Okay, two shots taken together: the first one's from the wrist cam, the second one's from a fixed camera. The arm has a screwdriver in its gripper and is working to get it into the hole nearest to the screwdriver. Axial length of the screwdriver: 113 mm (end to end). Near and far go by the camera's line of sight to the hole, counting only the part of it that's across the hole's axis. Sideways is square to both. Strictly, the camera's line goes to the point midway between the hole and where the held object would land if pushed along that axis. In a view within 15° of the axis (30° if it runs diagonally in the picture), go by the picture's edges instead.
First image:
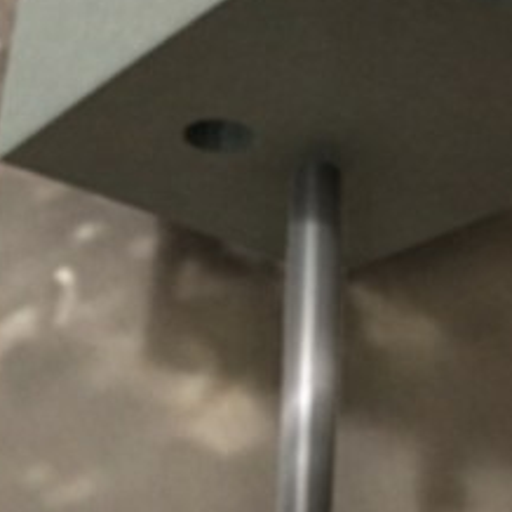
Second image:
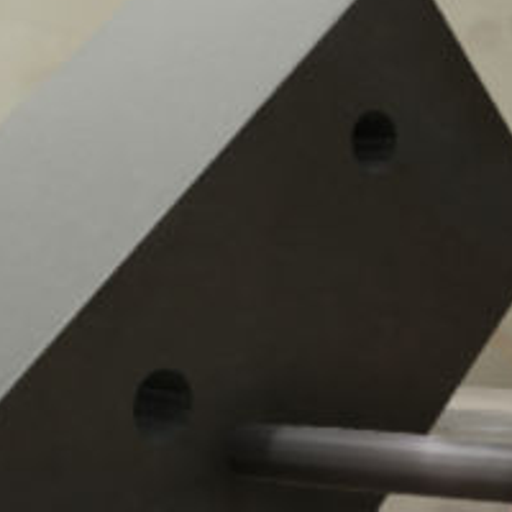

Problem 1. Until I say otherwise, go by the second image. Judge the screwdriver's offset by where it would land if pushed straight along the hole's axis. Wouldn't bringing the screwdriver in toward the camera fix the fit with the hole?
Yes
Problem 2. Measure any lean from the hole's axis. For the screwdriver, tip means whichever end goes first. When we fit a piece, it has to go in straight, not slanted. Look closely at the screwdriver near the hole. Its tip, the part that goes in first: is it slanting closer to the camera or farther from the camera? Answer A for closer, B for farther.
A
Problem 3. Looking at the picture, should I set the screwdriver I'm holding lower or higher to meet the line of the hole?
higher
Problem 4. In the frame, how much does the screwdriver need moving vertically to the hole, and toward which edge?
2.3 mm, toward the top edge
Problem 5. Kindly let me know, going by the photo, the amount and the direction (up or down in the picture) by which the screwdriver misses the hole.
Down, 2.3 mm
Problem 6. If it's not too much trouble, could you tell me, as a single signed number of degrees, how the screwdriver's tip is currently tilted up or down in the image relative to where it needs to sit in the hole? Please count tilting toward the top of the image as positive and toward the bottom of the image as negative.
-5.8°
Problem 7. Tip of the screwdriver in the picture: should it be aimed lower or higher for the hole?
higher
